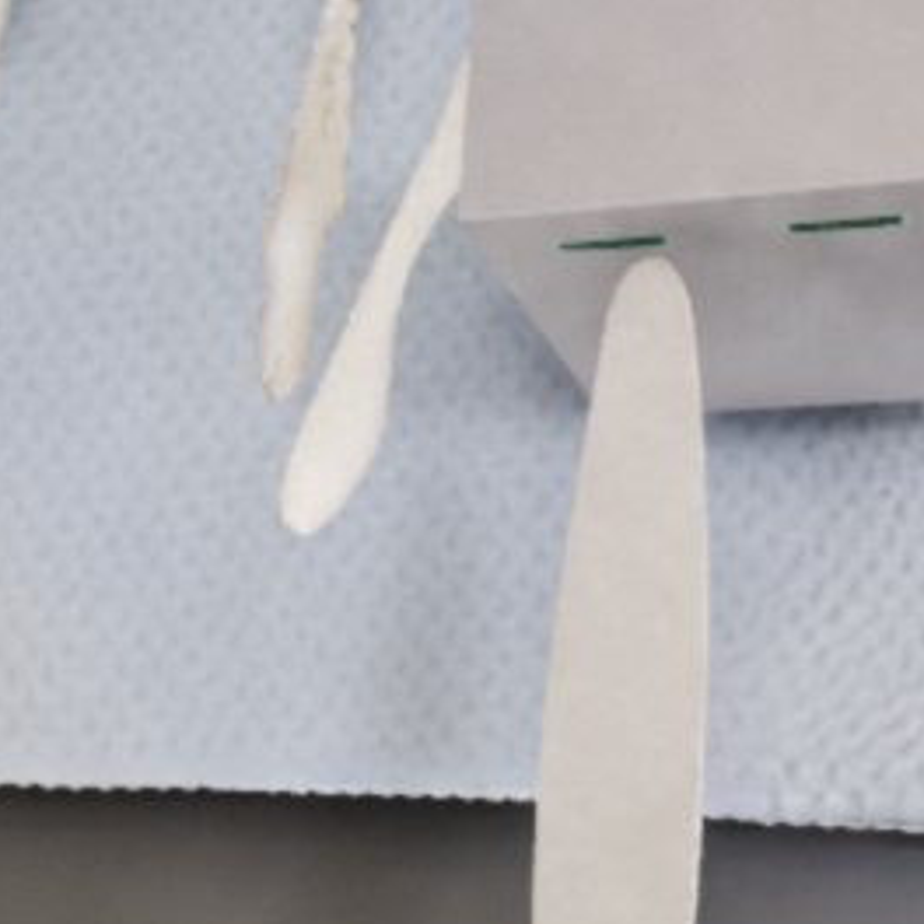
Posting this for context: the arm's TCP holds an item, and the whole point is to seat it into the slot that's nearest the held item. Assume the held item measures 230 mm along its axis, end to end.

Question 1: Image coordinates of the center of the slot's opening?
(612, 244)

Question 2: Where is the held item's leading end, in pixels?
(651, 258)

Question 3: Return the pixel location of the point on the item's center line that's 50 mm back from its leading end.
(632, 687)

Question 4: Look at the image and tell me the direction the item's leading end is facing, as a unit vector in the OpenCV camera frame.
[0.05, -0.97, 0.25]

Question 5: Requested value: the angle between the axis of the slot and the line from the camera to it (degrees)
63°

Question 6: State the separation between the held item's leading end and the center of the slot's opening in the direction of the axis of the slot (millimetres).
4 mm

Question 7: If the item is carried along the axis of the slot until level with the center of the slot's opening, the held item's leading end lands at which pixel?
(653, 224)

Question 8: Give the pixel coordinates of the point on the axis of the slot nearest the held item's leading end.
(610, 278)

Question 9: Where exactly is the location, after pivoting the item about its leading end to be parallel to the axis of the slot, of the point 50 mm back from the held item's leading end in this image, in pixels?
(631, 690)

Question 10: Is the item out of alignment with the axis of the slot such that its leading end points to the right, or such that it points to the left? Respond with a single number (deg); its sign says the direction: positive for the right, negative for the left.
0

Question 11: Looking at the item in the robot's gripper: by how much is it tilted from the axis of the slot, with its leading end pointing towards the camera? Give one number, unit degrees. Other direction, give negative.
-1

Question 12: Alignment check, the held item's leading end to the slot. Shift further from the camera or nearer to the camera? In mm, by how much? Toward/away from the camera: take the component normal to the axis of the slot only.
further, 5 mm

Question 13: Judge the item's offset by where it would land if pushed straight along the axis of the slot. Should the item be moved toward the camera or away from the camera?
away from the camera

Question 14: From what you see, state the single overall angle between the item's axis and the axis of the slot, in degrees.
2°
